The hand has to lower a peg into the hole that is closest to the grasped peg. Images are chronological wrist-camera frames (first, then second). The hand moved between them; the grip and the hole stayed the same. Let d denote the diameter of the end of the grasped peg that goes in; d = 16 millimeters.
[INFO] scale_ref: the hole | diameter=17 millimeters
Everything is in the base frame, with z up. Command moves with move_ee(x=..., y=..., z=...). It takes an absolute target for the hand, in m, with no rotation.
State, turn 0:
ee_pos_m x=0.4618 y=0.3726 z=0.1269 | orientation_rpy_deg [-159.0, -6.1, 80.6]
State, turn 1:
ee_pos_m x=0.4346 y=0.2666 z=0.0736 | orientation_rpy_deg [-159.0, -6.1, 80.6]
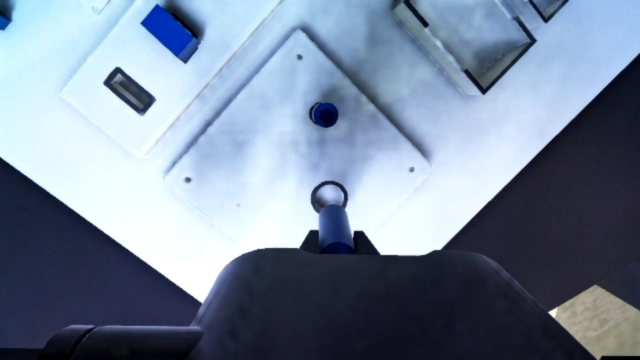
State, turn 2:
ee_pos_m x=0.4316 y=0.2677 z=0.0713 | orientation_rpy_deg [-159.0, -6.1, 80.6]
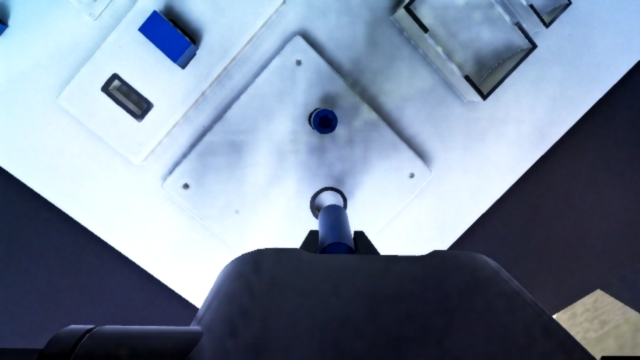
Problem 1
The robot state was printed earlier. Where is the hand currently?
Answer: x=0.4316 y=0.2677 z=0.0713
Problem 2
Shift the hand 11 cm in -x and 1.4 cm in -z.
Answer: move_ee(x=0.3216, y=0.2677, z=0.0573)
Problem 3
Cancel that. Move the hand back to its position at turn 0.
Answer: move_ee(x=0.4618, y=0.3726, z=0.1269)
